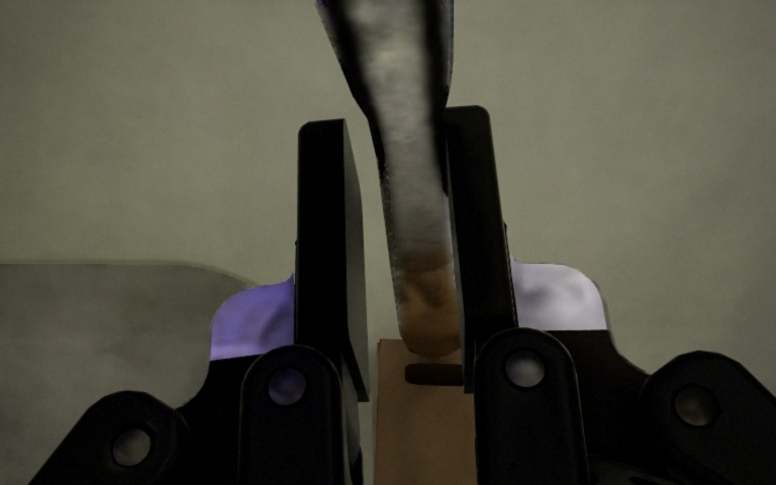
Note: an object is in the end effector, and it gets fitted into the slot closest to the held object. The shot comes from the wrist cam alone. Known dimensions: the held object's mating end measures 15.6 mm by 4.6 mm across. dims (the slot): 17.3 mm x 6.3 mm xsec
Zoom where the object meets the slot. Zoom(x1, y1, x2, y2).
zoom(270, 140, 590, 460)
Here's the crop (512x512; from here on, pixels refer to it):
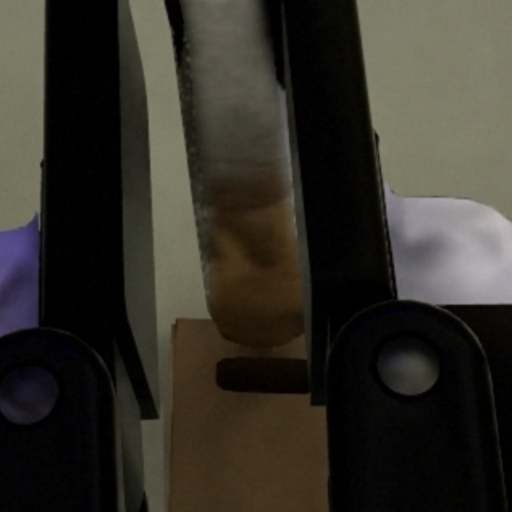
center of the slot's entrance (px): [270, 375]
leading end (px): [266, 338]
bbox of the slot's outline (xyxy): [215, 356, 326, 394]
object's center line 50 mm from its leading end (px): [250, 215]
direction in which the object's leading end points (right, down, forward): [0.09, 0.42, 0.91]
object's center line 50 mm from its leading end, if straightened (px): [288, 137]
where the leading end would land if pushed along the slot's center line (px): [265, 350]

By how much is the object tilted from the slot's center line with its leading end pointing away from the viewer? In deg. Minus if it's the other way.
14

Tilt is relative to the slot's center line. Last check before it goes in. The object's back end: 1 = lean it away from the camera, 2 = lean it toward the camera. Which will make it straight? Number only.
1

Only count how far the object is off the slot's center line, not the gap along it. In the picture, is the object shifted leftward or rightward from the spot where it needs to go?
It's shifted leftward.

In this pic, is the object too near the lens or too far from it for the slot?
Too far

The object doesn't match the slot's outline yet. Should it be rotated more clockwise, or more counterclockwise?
It should be rotated more clockwise.

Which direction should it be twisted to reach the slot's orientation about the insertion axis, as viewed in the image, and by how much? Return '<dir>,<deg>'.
clockwise,5

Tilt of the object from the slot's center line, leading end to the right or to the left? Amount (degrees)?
right, 4°

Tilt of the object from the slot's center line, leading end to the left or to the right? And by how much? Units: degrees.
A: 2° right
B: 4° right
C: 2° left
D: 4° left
B
